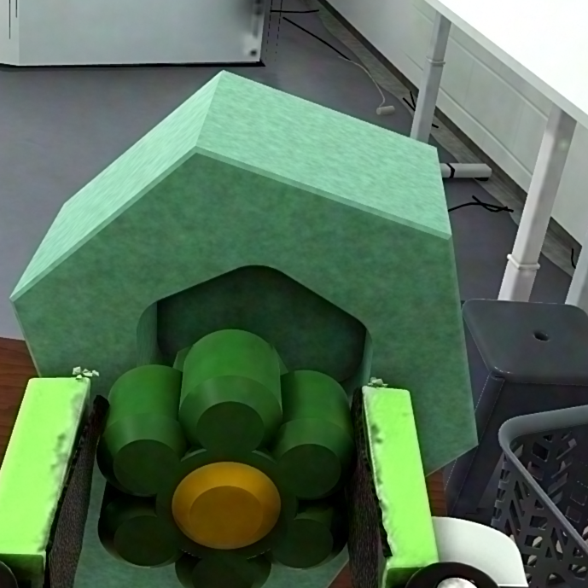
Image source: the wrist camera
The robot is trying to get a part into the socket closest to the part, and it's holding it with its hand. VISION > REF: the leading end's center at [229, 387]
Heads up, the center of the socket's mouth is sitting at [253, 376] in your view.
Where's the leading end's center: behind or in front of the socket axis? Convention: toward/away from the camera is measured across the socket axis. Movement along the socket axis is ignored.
Behind

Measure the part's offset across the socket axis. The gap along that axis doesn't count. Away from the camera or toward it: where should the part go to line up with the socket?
Toward it

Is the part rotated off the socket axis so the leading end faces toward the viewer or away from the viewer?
Away

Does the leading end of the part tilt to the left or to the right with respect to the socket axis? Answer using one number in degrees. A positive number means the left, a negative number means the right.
5

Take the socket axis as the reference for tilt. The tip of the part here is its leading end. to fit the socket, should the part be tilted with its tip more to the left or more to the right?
right

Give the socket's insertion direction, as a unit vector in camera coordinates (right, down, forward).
[0.01, -0.51, 0.86]

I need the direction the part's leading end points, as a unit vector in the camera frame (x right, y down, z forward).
[-0.09, -0.45, 0.89]

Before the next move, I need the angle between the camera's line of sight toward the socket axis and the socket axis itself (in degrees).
35 deg

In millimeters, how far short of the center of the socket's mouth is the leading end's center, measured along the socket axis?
2.8 mm

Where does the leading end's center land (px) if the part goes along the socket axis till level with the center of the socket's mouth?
[231, 377]

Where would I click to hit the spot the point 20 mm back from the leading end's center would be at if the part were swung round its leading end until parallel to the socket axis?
[215, 463]
